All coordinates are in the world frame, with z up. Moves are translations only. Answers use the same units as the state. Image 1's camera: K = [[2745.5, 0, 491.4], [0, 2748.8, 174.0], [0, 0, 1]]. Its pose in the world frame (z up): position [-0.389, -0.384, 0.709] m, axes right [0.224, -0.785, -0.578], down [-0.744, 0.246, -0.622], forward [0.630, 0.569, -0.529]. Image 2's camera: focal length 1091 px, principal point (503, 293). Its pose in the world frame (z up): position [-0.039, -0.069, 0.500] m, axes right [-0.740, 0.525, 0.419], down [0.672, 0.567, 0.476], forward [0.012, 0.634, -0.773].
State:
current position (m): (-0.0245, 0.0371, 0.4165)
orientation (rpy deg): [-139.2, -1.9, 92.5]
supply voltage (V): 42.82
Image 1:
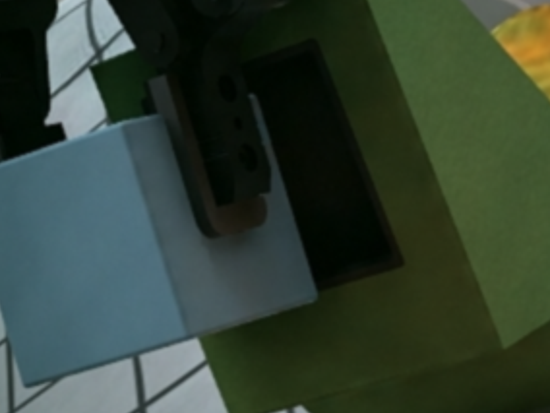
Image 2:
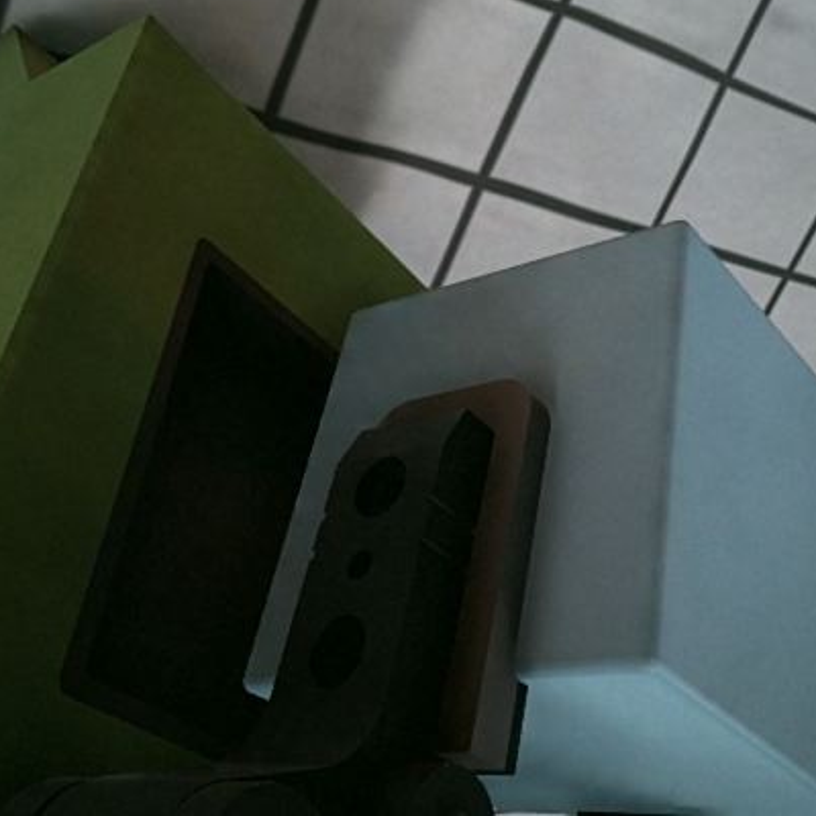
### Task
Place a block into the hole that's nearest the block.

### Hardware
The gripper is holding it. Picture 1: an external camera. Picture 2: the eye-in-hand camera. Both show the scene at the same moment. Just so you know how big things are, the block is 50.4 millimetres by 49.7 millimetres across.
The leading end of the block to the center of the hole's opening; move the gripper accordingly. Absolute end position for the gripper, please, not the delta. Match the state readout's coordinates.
(-0.0184, 0.0189, 0.4173)
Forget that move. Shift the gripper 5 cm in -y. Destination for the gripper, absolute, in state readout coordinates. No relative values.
(-0.0245, -0.0129, 0.4165)
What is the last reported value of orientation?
[-139.2, -1.9, 92.5]
